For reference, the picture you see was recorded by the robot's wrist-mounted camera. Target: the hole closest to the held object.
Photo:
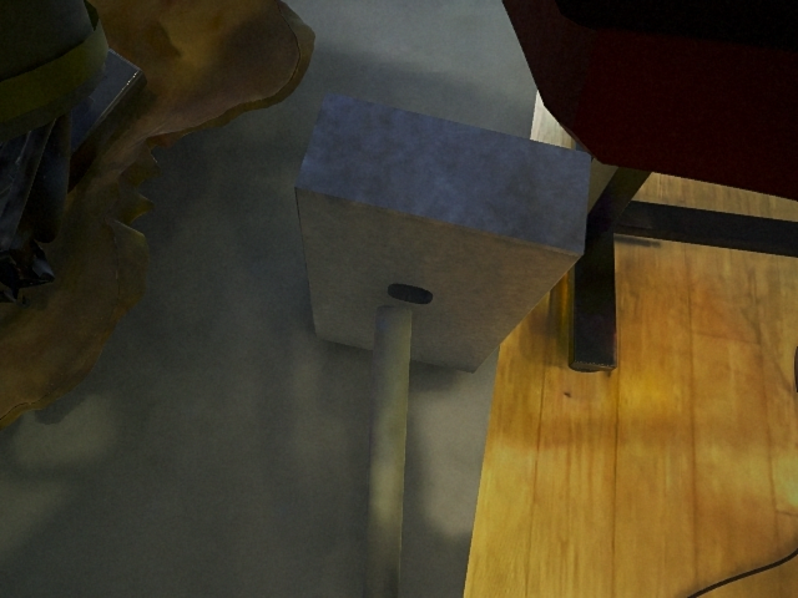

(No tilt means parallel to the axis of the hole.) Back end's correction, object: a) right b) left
b
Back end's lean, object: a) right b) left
a
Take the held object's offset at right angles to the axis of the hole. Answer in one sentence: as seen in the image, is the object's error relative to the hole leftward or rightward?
Its error is leftward.
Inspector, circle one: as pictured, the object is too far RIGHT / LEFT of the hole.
Left
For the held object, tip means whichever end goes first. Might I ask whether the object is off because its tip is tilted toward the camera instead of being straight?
Yes
